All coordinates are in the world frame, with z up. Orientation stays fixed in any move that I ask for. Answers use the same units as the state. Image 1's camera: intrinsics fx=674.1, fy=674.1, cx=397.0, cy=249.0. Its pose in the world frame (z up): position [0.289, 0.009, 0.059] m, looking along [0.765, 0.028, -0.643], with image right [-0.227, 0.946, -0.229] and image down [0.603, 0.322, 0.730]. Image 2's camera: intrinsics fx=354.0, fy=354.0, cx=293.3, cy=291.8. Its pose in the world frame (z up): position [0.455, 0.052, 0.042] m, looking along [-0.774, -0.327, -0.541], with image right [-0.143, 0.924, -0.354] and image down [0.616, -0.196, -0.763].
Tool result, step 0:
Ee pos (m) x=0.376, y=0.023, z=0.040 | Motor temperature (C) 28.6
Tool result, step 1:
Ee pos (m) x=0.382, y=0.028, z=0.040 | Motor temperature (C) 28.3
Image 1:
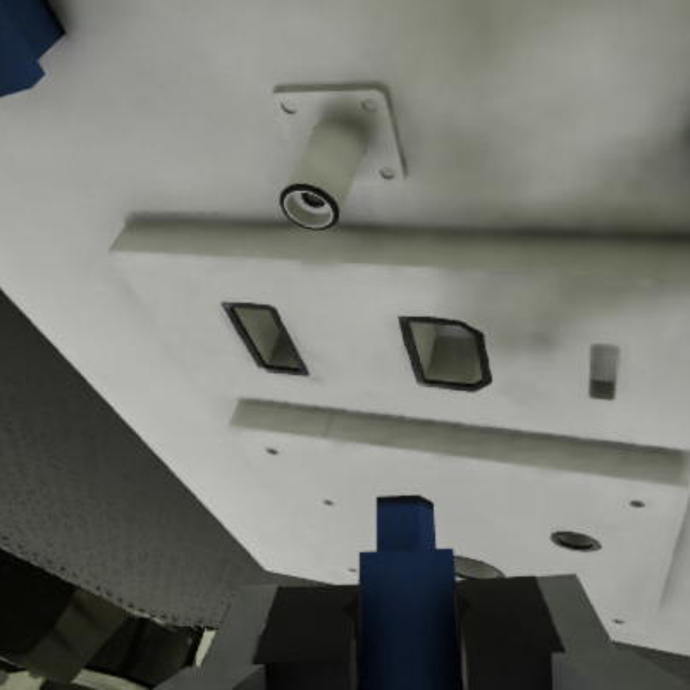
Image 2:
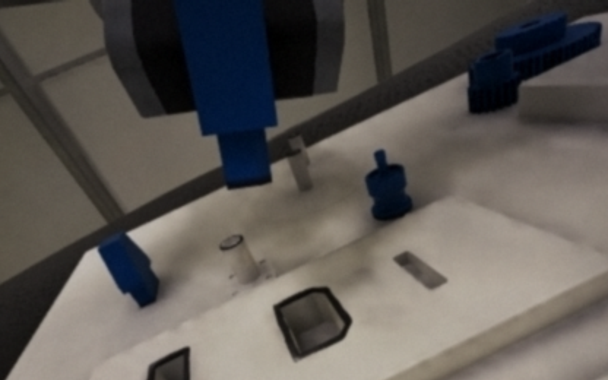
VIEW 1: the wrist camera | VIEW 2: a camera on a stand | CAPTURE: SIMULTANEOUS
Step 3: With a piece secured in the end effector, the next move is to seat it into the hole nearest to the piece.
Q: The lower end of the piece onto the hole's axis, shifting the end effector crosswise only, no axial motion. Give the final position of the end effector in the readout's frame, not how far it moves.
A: x=0.386, y=0.029, z=0.040
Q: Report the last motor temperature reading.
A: 28.3 C
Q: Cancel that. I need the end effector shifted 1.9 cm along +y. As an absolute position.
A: x=0.382, y=0.047, z=0.040
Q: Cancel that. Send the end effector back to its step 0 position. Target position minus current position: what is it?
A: x=-0.006, y=-0.005, z=0.000
